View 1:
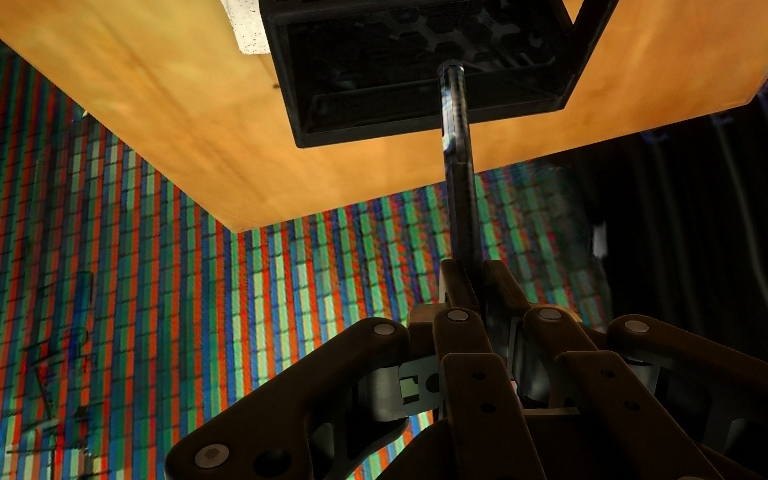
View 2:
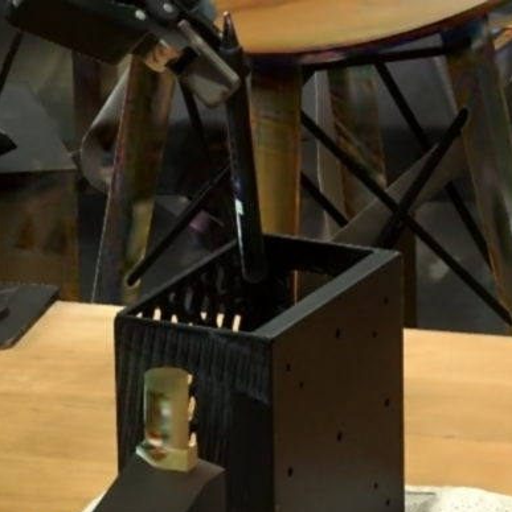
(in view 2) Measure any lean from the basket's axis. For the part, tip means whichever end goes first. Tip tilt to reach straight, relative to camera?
8.1° toward the camera.

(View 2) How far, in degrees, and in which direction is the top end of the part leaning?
4.3° to the left

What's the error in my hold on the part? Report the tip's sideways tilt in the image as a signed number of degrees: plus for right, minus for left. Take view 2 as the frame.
4.3°

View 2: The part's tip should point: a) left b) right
a

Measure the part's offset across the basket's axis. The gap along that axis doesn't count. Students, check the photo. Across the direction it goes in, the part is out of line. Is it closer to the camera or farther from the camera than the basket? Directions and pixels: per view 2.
Farther

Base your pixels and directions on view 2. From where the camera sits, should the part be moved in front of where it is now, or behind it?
in front

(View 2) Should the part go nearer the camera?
Yes

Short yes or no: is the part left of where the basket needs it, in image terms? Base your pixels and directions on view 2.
No

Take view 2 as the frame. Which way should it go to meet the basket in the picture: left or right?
Left

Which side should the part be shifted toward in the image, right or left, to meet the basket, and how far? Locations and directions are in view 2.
Left, 1.2 mm
